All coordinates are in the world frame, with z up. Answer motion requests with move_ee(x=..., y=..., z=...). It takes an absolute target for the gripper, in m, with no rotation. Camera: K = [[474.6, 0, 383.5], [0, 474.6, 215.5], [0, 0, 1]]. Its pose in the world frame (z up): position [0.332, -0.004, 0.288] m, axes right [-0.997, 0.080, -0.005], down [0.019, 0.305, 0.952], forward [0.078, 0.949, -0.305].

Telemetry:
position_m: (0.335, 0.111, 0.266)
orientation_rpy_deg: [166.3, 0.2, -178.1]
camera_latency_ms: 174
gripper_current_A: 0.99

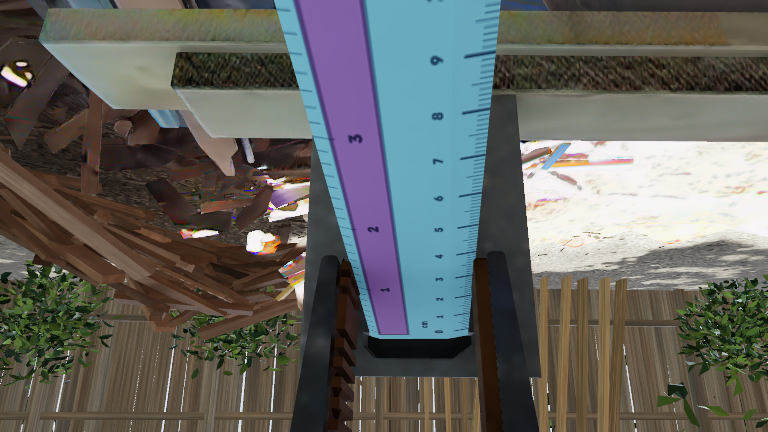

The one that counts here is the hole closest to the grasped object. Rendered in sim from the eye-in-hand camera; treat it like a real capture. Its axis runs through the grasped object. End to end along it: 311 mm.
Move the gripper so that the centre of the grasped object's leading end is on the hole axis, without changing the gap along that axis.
move_ee(x=0.335, y=0.111, z=0.268)
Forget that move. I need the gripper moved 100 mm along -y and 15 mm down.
move_ee(x=0.335, y=0.011, z=0.251)
